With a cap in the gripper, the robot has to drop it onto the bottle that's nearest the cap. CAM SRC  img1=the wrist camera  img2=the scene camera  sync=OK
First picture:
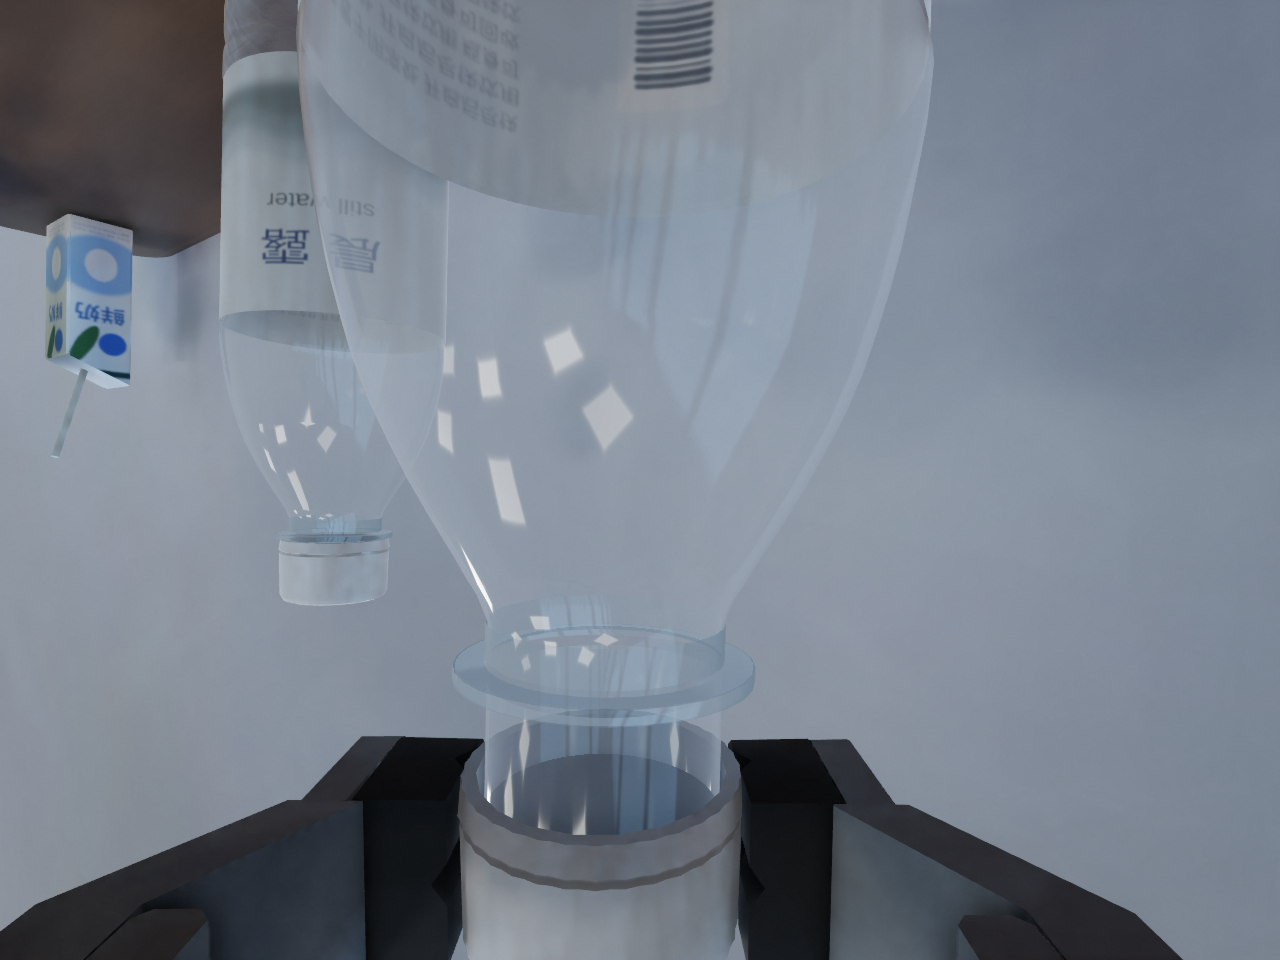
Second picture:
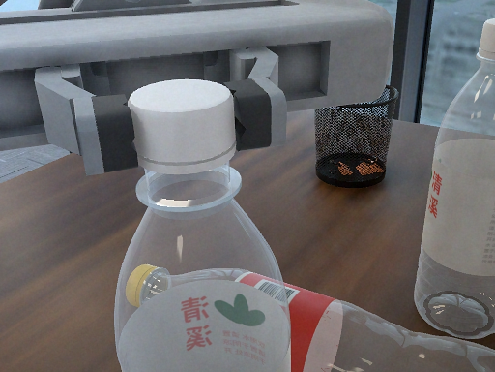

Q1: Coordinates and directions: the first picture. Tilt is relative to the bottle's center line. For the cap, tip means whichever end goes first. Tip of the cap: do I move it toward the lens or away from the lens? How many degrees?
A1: Away from the lens, 2°

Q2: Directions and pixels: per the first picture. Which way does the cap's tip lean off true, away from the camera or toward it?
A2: Toward

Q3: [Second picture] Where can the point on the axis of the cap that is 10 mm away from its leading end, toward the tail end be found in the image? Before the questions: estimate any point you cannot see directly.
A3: [182, 120]

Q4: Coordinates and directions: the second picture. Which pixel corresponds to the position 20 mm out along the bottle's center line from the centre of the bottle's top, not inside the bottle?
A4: [182, 119]

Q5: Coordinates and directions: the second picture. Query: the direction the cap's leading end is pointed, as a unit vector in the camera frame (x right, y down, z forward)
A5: [0.02, 0.87, 0.49]

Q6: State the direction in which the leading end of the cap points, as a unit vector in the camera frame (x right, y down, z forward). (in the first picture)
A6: [0.01, -1.00, -0.05]

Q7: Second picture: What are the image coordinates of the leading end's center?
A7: [185, 151]

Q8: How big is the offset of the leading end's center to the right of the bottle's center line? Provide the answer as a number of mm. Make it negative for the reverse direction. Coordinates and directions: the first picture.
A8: -0.1

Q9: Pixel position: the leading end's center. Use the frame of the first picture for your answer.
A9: [602, 763]

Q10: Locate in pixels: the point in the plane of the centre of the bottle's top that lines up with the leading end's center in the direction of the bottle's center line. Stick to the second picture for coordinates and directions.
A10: [188, 180]

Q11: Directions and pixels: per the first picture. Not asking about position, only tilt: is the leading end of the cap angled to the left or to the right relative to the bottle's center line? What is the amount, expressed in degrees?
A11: 1 degree left

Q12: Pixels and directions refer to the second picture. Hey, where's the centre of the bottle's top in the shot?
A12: [188, 180]

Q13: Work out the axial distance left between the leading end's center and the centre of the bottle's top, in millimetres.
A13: 9.9

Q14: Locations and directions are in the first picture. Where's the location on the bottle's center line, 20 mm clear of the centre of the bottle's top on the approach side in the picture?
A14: [601, 852]

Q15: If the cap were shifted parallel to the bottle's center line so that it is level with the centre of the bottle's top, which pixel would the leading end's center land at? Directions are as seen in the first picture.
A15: [604, 675]

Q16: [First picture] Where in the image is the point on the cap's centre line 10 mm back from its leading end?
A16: [601, 849]

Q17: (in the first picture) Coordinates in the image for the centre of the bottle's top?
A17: [605, 675]
